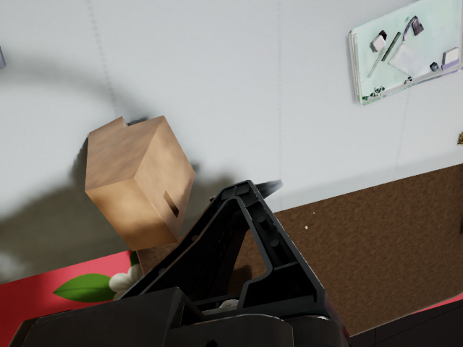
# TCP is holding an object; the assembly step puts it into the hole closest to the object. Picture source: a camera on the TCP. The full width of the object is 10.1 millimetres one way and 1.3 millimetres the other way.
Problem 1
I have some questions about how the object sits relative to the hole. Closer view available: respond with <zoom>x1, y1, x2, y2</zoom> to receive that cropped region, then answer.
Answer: <zoom>120, 100, 320, 300</zoom>
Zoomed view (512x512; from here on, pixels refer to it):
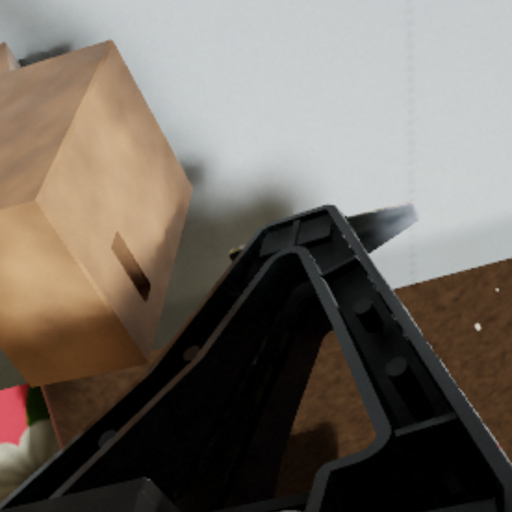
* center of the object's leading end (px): (240, 272)
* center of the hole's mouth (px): (131, 267)
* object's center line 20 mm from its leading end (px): (350, 235)
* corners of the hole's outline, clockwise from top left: (116, 229), (151, 285), (146, 303), (110, 247)
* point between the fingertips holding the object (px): (317, 247)
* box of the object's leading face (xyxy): [226, 249, 253, 293]
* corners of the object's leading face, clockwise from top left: (227, 249), (253, 288), (253, 293), (226, 255)
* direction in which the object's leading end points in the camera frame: [-0.91, 0.32, 0.27]
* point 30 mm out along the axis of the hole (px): (295, 228)
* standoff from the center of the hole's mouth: 18 mm
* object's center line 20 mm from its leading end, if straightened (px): (353, 246)
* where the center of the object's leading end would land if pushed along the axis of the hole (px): (144, 293)
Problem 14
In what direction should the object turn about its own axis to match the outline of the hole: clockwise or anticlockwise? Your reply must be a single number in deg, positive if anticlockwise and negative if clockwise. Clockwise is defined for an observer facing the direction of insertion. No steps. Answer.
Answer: -2
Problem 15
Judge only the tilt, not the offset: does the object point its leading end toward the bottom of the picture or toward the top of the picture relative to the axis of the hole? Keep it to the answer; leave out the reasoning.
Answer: down
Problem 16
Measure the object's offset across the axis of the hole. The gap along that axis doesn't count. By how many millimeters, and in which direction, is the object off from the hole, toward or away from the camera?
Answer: 3 mm away from the camera
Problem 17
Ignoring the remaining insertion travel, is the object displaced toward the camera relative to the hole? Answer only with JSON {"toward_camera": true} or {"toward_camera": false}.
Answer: {"toward_camera": false}
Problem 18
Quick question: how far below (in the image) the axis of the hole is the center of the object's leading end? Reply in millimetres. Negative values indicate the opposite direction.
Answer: +5
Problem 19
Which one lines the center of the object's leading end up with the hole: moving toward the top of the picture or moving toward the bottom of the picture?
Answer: up
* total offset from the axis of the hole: 6 mm
